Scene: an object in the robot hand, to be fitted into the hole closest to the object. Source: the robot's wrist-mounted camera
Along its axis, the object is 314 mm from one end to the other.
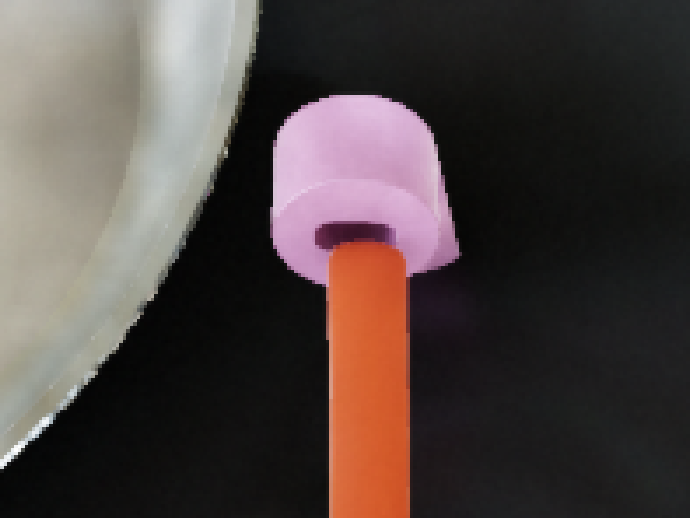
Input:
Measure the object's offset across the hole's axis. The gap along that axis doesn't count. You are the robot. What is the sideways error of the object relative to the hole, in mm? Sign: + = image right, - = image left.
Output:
+2.2 mm
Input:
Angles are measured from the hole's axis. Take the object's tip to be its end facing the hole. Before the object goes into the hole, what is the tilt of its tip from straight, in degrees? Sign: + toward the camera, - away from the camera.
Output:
-5°
